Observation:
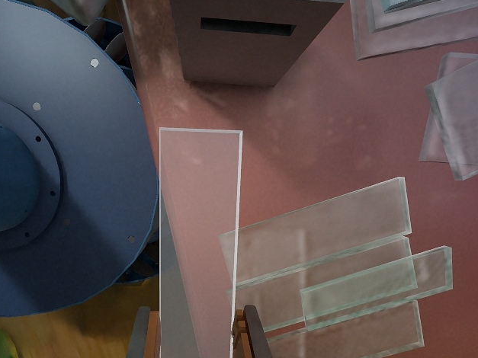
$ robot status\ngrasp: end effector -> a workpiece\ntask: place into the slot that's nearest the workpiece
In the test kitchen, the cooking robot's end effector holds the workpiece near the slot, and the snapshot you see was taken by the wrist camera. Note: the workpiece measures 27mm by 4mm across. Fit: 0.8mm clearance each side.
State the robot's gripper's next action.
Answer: Swing the workpiece's tail end 3.5° left and 2.7° farther from the camera, pivoting on its leading end. Turn it 4.6° counterclockwise, as seen from its tail end. Shift the workpiece 11.5 mm right. Then guide it straight in.

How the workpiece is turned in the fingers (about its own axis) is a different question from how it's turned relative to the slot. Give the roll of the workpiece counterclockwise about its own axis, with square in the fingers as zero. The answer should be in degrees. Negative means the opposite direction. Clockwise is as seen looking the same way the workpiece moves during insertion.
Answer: -1.3
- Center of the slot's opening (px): x=246, y=27
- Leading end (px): x=201, y=130
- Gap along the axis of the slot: 30.9 mm
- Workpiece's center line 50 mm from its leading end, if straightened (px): x=190, y=271
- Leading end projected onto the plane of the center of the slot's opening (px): x=209, y=24
